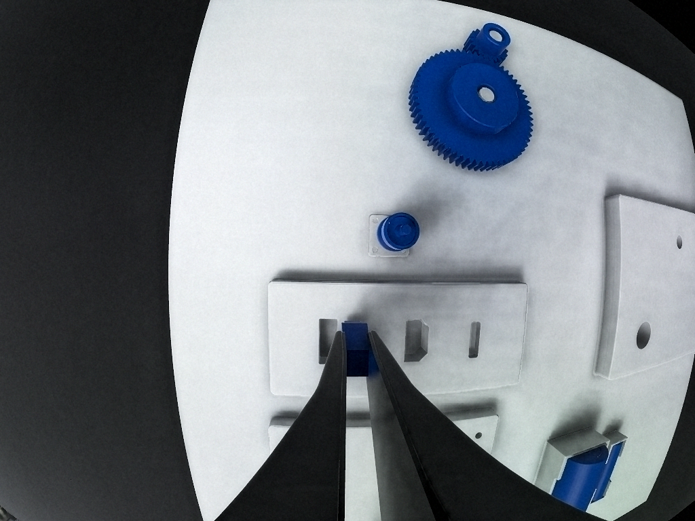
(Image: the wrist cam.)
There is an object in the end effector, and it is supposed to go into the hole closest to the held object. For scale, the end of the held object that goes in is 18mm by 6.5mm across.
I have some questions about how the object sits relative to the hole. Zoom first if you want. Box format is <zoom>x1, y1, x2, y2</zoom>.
<zoom>270, 280, 380, 390</zoom>
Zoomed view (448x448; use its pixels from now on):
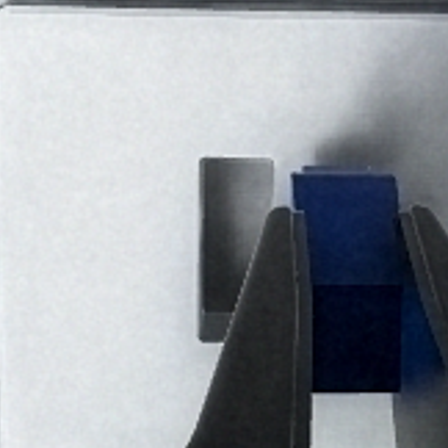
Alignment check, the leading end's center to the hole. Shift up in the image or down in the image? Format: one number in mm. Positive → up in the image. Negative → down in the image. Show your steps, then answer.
Leading end at [332, 252], hole at [236, 251]
Gap along the axis ≈ 1.6 mm
Pushed straight in, it lands at [332, 248]
Its miss has a component of 2.0 px up in the image
Scale that way ≈ 9.5 px/mm
Offset = 2.0 / 9.5 = 0.2 mm
Answer: -0.2
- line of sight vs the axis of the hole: 15°
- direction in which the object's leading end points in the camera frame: [-0.05, -0.03, 1.00]
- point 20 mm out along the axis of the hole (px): [233, 310]
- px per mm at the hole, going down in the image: 9.5
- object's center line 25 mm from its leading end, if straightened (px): [351, 330]
